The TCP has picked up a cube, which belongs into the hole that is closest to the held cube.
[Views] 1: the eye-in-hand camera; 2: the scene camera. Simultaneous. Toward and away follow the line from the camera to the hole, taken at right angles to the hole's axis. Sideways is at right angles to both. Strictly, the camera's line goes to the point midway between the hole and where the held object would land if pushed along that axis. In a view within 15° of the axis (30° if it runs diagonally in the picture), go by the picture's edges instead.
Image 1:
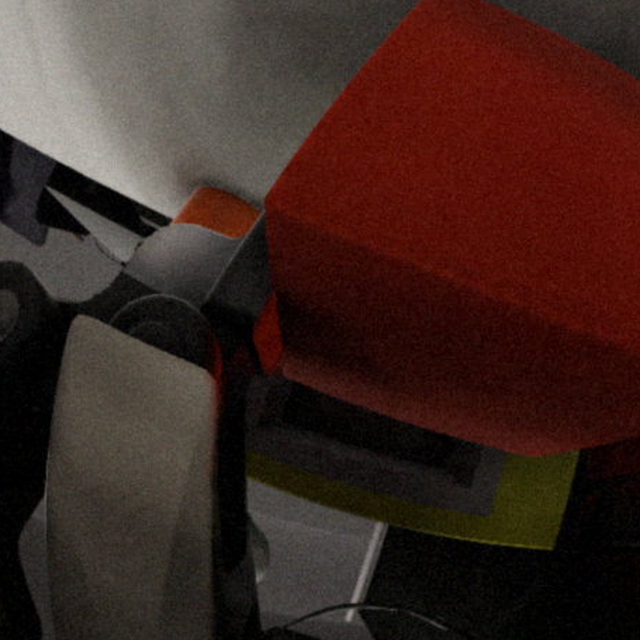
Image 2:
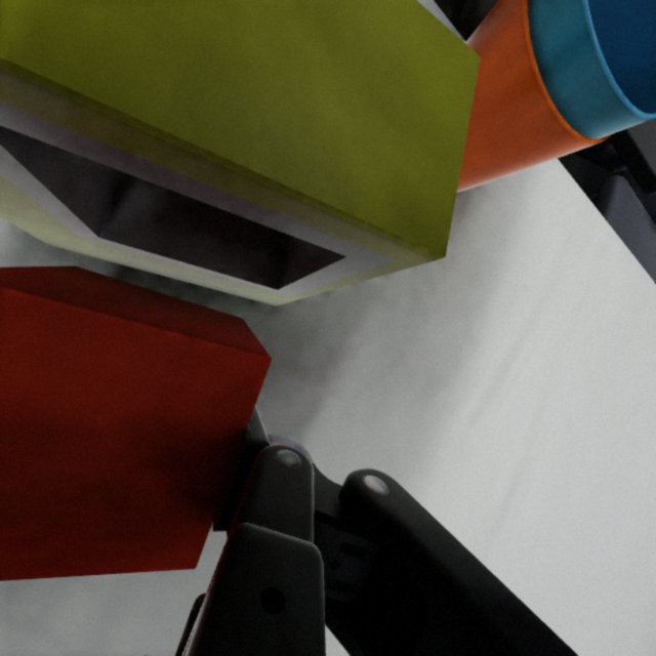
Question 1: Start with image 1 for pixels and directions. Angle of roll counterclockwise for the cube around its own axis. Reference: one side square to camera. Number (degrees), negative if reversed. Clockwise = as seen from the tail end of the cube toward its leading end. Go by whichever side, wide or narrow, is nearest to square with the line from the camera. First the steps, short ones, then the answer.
Across its leading end, its midline runs from [332, 264] to [550, 347]
Square to the camera, that would run from [357, 232] to [537, 385]
So it's rolled about 22° counterclockwise
Final answer: +22

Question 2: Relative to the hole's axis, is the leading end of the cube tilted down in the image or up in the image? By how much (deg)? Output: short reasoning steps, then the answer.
Leading end at [447, 309]
50 mm back along its center line: [575, 152]
If it were straight, that would be at [544, 202]
The difference has a component of 62.2 px up in the image
At about 7.3 px/mm, that's 62.2 / 7.3 = 8.5 mm
Its tail end leans asin(8.5 / 50) = 10° that way, so its leading end points down in the image
Final answer: 10° down

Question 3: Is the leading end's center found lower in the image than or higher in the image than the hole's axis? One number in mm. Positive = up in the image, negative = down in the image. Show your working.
Leading end at [447, 309], hole at [395, 359]
Gap along the axis ≈ 16.0 mm
Pushed straight in, it lands at [433, 323]
Its miss has a component of 36.7 px up in the image
Scale that way ≈ 3.87 px/mm
Offset = 36.7 / 3.87 = 9.5 mm
Final answer: +9.5

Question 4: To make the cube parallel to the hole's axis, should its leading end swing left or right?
right

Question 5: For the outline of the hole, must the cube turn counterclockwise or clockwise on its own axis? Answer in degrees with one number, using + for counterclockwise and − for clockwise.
+2

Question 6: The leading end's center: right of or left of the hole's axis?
right
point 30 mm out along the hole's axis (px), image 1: [411, 341]
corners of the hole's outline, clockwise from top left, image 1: [329, 231], [518, 293], [471, 488], [257, 425]
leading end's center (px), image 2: [157, 304]
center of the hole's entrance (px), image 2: [199, 245]
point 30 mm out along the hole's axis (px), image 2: [167, 365]
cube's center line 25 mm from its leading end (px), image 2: [128, 390]
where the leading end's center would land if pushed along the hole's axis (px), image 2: [172, 248]

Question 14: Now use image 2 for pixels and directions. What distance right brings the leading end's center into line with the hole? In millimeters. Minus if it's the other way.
+5.7

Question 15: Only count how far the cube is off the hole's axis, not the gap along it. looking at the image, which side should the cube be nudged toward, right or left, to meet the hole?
right

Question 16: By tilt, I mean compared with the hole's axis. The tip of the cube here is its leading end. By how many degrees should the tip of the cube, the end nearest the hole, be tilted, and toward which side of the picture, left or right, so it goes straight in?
3° to the left

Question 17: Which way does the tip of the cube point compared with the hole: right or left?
Right
